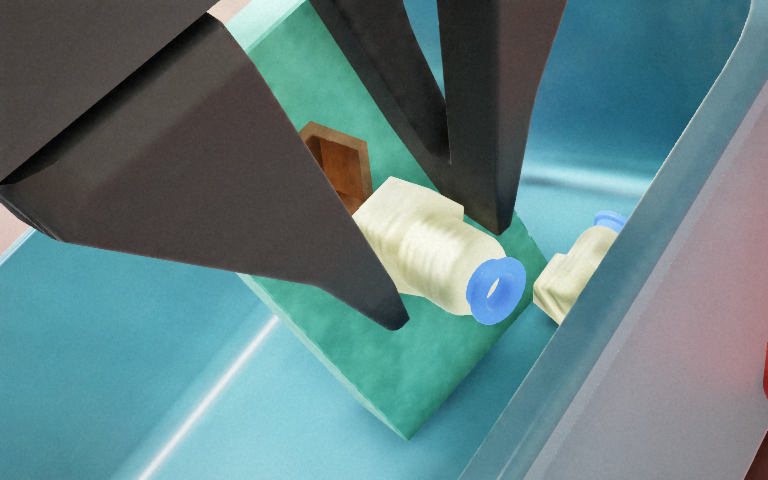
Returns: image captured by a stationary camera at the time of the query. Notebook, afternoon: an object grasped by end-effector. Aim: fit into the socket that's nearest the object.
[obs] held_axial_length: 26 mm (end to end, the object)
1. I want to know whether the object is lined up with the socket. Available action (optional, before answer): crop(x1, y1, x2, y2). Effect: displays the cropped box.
crop(100, 70, 510, 480)
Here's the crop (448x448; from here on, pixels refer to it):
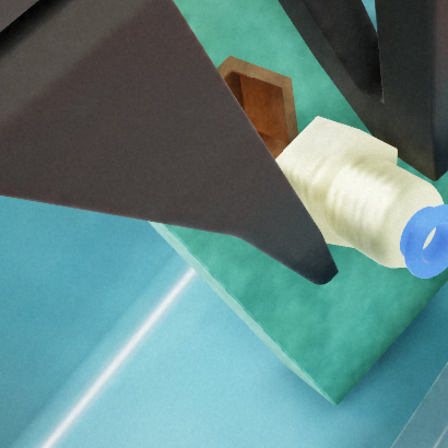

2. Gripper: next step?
Swing the object's back end 5° toward the top of the picture and 12° toward the viewer, pivoting on its leading end. Move the object 1.3 mm toward the top of the picture and 3.4 mm toward the viewer. Then slide it straight in.
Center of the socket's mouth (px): x=240, y=128
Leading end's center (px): x=315, y=170
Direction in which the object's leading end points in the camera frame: [-0.63, -0.39, 0.67]
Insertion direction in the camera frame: [-0.53, -0.25, 0.81]
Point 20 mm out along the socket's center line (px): x=303, y=155
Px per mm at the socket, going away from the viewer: 5.2
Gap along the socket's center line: 19.6 mm
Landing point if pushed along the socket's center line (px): x=253, y=143
